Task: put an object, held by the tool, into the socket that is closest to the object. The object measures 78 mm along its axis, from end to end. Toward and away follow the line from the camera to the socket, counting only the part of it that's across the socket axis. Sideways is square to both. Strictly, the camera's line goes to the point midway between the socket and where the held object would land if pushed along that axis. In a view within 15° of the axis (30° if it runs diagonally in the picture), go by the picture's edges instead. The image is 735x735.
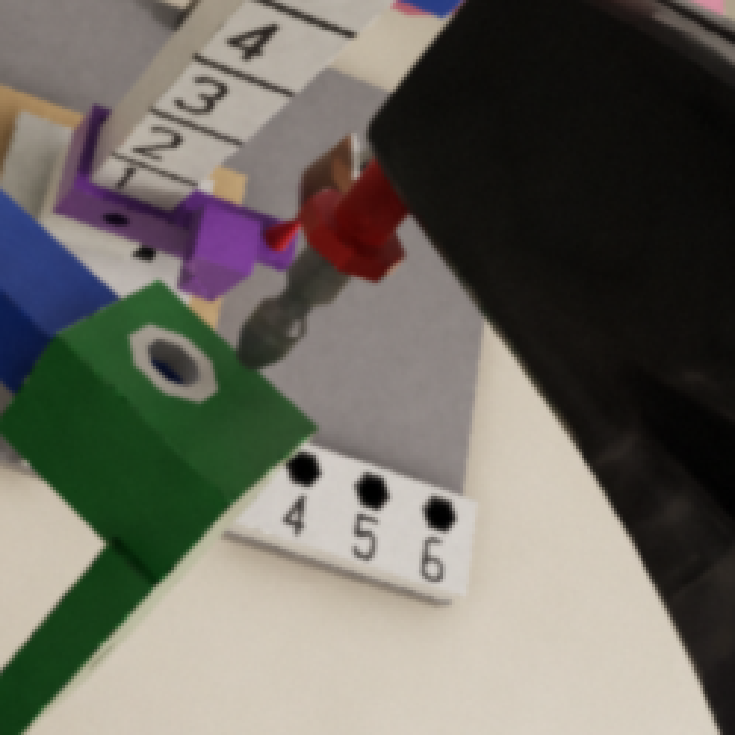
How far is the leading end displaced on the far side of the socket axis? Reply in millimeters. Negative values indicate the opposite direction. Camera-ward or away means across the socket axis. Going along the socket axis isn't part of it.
+5
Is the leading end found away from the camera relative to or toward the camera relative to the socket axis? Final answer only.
away
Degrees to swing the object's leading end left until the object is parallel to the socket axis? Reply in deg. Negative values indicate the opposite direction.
0
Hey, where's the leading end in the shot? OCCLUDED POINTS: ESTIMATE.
(246, 361)
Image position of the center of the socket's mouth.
(173, 363)
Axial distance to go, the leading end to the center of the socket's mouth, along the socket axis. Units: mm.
3 mm
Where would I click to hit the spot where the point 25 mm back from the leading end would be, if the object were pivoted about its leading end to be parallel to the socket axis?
(381, 200)
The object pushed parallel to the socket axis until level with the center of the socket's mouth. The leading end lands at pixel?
(232, 378)
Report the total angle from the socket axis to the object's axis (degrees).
0°
